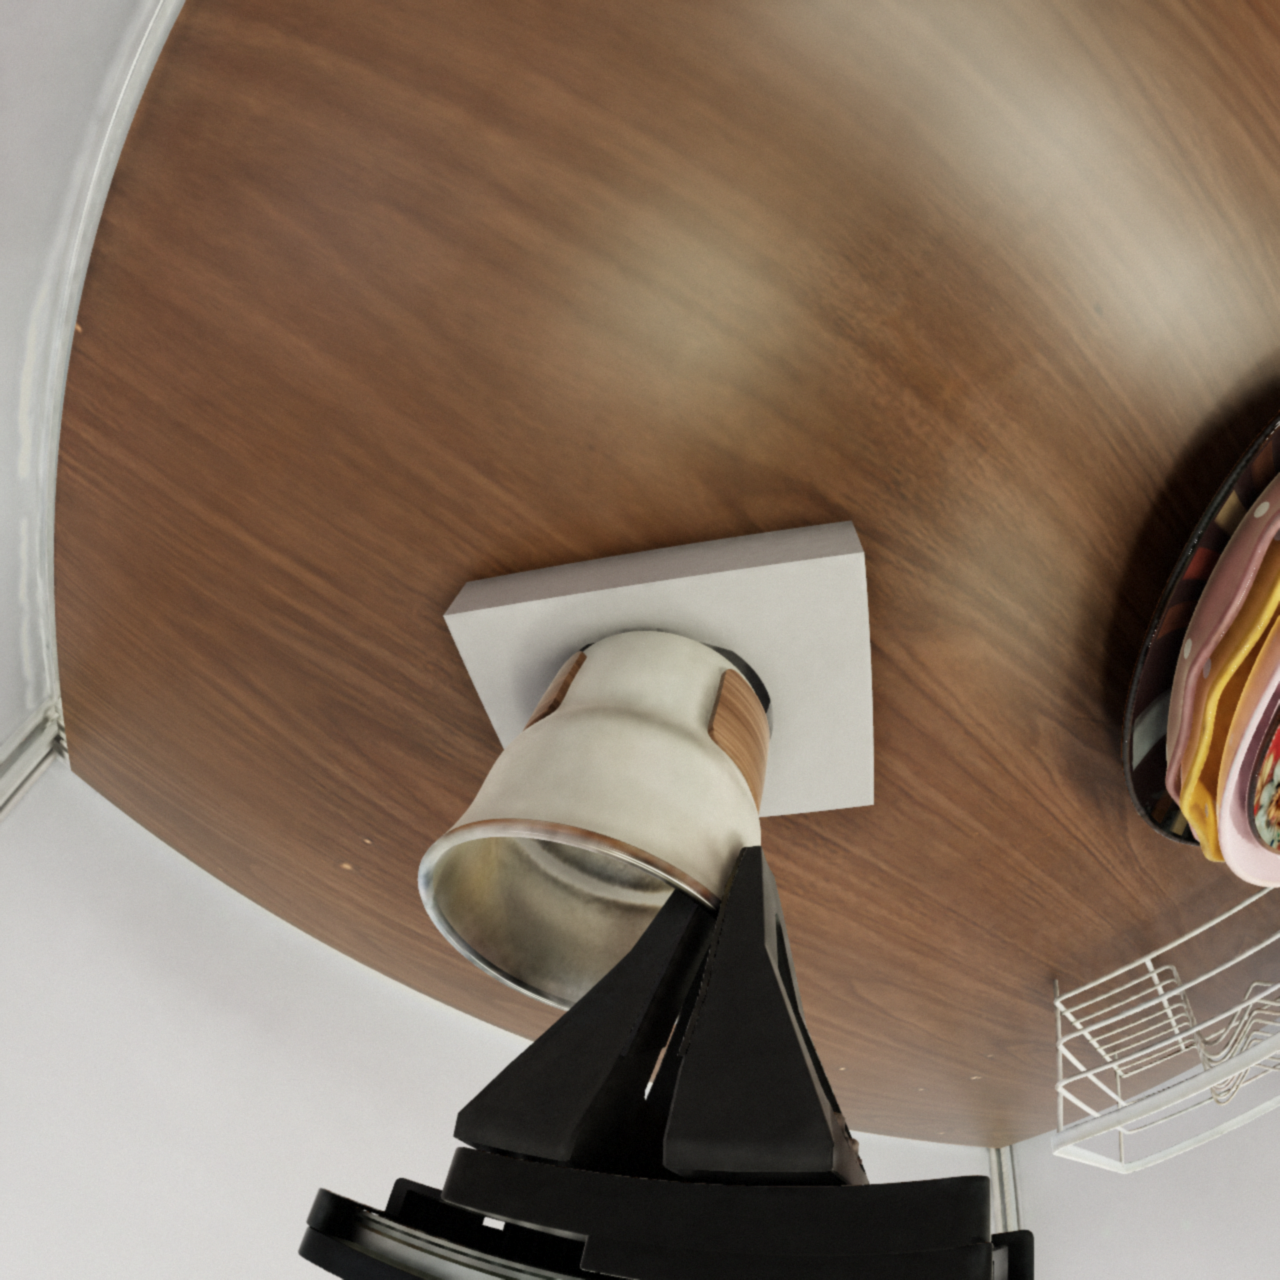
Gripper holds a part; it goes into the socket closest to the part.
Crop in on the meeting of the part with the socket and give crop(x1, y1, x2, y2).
crop(310, 450, 940, 1080)
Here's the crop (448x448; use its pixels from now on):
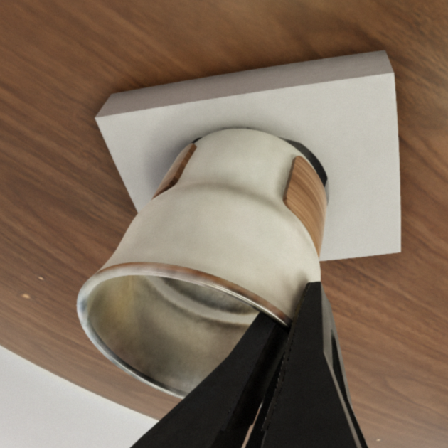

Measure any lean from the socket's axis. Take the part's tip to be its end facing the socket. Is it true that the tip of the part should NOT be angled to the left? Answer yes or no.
no

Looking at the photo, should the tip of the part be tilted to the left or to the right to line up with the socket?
To the left.

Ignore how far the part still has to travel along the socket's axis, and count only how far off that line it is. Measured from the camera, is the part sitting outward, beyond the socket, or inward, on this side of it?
Inward

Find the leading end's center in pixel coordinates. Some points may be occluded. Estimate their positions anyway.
(249, 190)

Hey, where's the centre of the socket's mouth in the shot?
(249, 193)

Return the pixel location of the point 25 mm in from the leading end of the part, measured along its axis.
(235, 229)

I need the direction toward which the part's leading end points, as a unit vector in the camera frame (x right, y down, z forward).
[0.24, -0.52, 0.82]

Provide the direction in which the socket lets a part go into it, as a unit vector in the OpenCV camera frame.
[0.13, -0.55, 0.82]

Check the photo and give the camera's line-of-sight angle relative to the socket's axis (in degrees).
41

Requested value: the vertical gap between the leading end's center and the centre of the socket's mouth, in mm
3.8

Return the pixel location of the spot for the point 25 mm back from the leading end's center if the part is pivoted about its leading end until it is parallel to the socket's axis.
(242, 231)

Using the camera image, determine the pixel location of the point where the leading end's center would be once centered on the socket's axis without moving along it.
(248, 199)

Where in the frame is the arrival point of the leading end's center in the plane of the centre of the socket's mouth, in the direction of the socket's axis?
(250, 185)
